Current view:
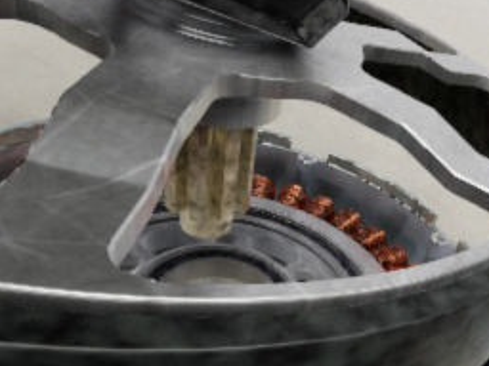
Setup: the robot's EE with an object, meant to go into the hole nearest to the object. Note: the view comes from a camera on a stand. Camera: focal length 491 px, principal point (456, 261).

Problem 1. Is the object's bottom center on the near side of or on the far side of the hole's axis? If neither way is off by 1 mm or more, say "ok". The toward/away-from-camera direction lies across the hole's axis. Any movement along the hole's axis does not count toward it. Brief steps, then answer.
Bottom at (206, 225), hole at (219, 294)
Gap along the axis ≈ 9.5 mm
Pushed straight in, it lands at (202, 274)
Its miss has a component of 18.9 px to the far side
Scale that way ≈ 4.8 px/mm
Offset = 18.9 / 4.8 = 3.9 mm
=> Far side
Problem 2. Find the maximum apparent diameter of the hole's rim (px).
114 px
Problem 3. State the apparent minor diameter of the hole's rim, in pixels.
74 px
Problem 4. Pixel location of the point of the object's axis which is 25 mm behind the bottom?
(215, 44)
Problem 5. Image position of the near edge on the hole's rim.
(216, 334)
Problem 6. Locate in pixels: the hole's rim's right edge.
(274, 296)
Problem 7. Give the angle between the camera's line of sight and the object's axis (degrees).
52°
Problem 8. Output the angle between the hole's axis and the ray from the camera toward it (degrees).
44°
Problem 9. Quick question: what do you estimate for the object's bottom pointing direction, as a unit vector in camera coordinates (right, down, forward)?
[-0.33, 0.74, 0.58]
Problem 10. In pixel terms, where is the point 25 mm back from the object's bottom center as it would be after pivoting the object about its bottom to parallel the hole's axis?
(219, 47)
